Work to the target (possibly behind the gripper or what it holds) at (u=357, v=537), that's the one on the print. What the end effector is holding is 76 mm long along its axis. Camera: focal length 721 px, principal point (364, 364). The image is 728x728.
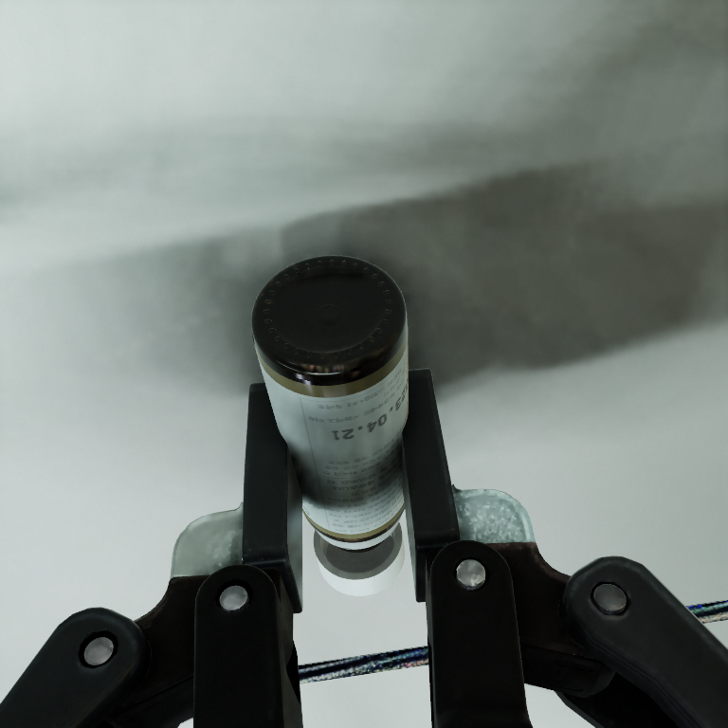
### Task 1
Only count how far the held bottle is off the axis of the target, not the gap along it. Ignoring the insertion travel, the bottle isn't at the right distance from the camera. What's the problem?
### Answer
It's too far from the camera.
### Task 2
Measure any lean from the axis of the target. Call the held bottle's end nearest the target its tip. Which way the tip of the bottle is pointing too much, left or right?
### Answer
It points too much to the left.
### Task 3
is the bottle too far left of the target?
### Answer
no
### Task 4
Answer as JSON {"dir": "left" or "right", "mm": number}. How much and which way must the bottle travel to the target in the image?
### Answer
{"dir": "left", "mm": 0.9}
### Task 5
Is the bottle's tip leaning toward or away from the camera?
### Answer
It's leaning away from the camera.
